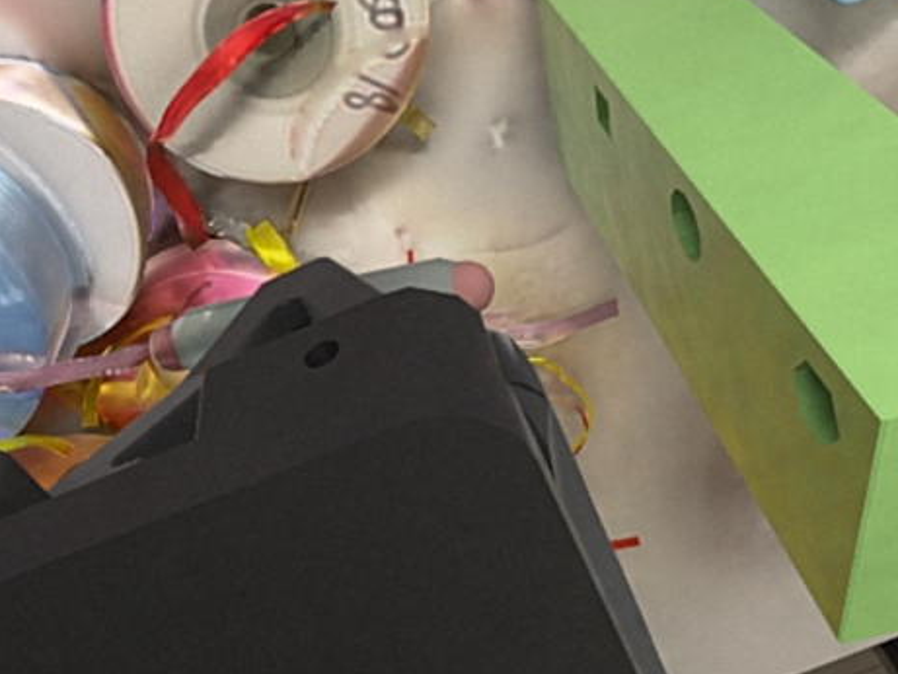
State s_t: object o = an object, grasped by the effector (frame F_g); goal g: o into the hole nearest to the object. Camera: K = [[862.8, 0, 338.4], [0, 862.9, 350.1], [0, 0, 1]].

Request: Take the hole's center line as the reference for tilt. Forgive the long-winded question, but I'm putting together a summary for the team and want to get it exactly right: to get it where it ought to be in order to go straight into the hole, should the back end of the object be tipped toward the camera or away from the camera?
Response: Toward
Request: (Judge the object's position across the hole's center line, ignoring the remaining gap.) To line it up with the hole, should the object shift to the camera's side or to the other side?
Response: the other side
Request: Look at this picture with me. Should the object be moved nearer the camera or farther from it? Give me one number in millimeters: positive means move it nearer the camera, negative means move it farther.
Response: -3.9 mm
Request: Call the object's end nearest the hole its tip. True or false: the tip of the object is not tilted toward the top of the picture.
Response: True
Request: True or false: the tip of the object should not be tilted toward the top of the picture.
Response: False
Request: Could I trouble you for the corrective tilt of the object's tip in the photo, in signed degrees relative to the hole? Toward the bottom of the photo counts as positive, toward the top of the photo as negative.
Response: -4.8°
